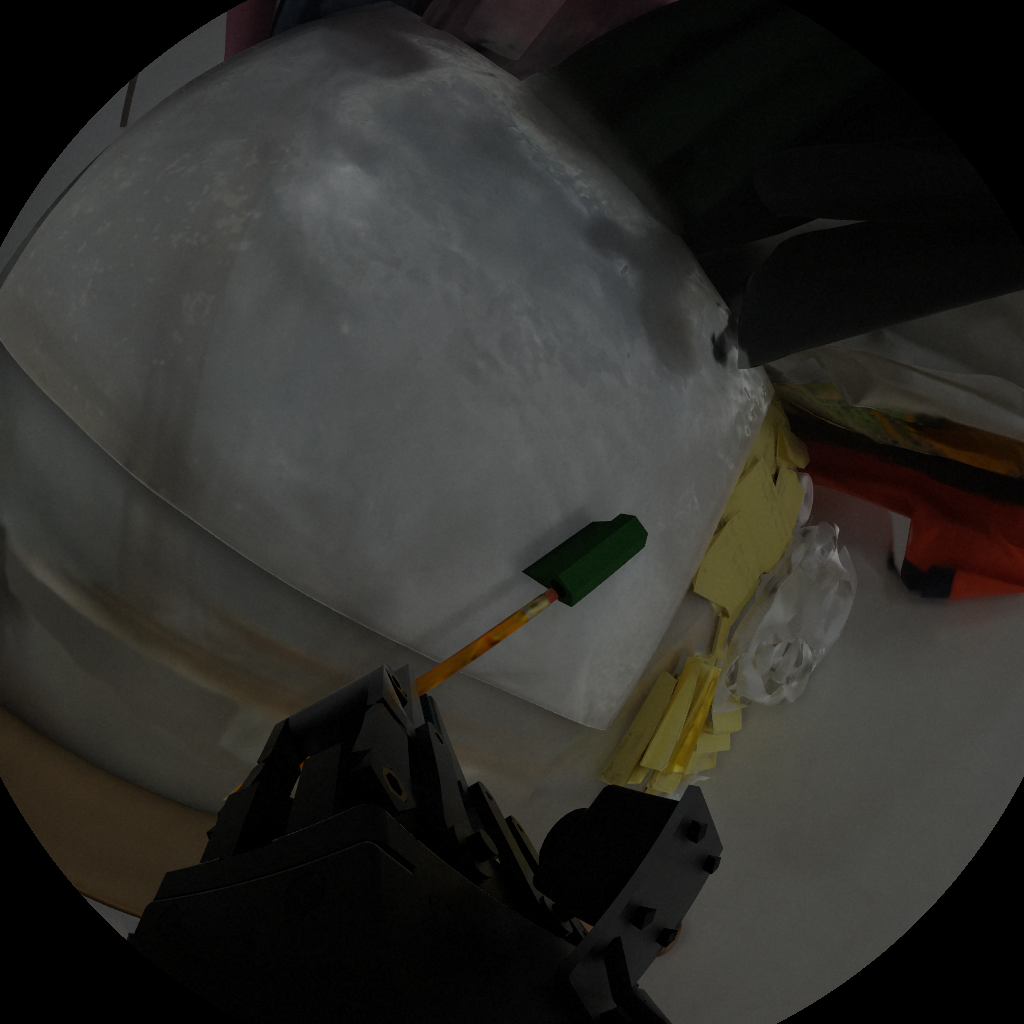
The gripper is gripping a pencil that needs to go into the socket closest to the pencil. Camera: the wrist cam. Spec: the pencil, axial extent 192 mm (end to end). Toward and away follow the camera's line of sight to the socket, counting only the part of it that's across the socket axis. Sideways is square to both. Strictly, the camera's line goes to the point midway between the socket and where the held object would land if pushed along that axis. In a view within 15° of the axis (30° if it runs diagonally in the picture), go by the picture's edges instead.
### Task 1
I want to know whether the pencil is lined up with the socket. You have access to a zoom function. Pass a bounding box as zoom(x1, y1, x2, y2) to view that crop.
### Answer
zoom(490, 540, 590, 640)
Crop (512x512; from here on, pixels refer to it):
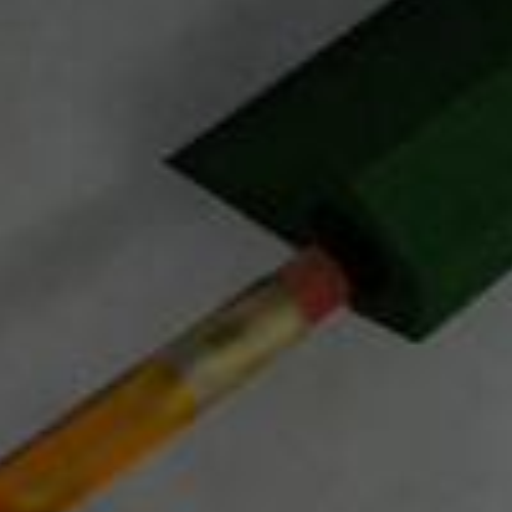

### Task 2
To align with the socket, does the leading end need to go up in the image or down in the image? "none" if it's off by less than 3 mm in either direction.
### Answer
none

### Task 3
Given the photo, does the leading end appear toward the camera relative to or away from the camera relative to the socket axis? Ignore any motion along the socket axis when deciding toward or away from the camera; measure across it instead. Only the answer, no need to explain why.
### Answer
away
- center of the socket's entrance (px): (349, 249)
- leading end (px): (332, 269)
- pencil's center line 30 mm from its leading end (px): (76, 454)
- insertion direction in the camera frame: [0.79, -0.49, 0.37]
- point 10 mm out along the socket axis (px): (264, 312)
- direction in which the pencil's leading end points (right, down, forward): [0.79, -0.48, 0.39]

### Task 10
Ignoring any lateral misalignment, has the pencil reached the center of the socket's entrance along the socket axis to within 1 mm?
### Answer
yes
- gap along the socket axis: 0.2 mm
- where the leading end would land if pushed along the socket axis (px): (333, 268)
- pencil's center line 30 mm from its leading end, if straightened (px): (76, 457)
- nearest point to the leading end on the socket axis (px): (347, 250)
